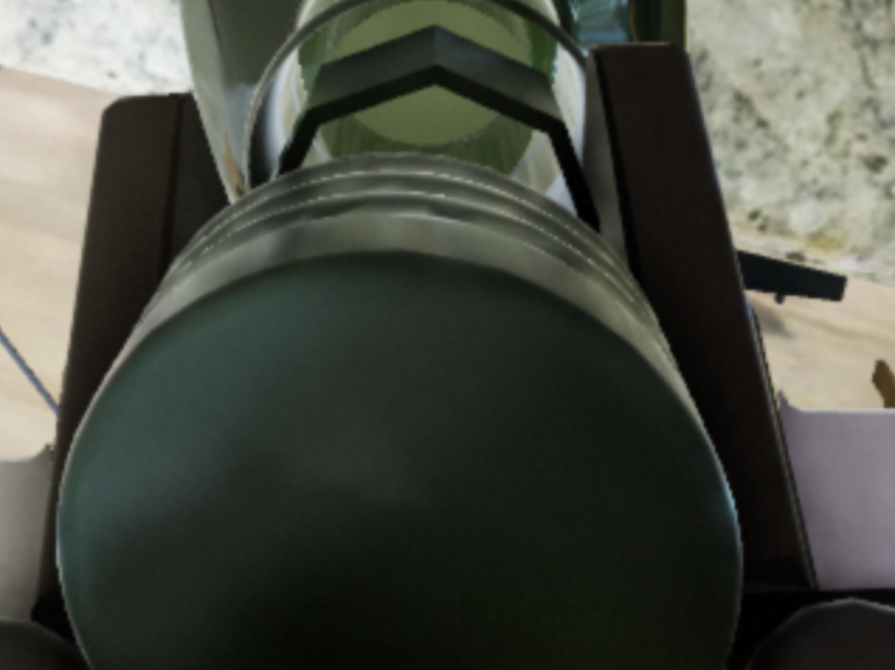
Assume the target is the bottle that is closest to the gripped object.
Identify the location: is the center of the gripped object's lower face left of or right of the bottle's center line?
Left
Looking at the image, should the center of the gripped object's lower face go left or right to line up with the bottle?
Right
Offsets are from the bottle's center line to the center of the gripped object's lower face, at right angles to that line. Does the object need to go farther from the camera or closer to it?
Closer to the camera, by 3 mm.
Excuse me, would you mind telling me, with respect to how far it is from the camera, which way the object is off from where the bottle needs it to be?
Too far from the camera
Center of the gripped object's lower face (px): [397, 403]
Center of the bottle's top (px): [427, 235]
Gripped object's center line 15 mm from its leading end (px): [387, 556]
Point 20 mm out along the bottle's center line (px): [427, 367]
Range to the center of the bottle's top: 9.0 cm
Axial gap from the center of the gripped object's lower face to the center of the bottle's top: 20 mm
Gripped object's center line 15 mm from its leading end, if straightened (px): [390, 568]
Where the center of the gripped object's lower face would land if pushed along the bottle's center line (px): [403, 267]
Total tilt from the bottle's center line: 3°
